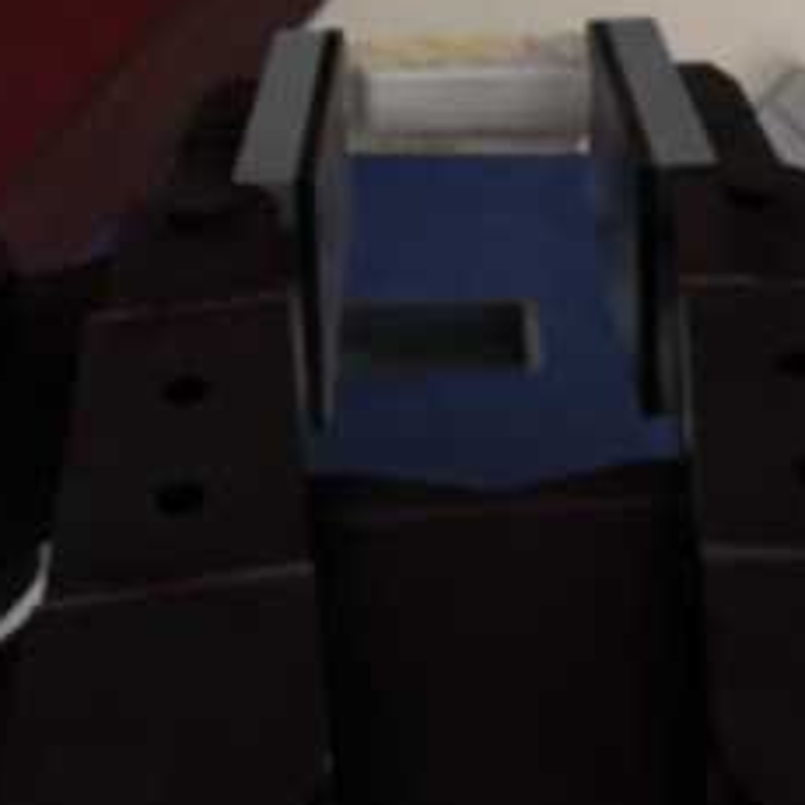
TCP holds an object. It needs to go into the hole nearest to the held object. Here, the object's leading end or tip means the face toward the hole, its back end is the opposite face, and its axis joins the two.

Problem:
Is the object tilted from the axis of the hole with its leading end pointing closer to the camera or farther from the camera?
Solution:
farther

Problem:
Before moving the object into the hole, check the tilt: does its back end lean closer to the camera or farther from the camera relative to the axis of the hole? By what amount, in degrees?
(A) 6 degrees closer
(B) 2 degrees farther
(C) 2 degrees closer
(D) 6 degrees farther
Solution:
C

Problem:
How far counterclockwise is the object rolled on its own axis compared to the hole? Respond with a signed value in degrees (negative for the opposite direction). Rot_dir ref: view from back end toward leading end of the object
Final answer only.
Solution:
2

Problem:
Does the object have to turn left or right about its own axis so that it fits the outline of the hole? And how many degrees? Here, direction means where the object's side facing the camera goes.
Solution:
left, 2 degrees

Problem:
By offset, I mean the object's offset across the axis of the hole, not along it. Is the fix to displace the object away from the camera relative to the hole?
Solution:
Yes

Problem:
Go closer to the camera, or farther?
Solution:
Farther.

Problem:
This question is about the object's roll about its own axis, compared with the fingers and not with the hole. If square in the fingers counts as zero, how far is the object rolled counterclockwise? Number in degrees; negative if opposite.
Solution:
2

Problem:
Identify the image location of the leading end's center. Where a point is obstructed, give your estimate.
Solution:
x=463, y=141

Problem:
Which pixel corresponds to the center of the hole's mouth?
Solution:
x=396, y=337

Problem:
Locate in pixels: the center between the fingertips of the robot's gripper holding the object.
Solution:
x=469, y=140

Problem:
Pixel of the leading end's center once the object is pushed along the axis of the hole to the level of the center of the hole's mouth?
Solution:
x=463, y=390

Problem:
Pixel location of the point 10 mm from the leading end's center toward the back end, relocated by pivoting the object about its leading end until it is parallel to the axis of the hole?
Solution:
x=464, y=61

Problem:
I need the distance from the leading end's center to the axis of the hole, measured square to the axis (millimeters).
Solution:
11.5 mm
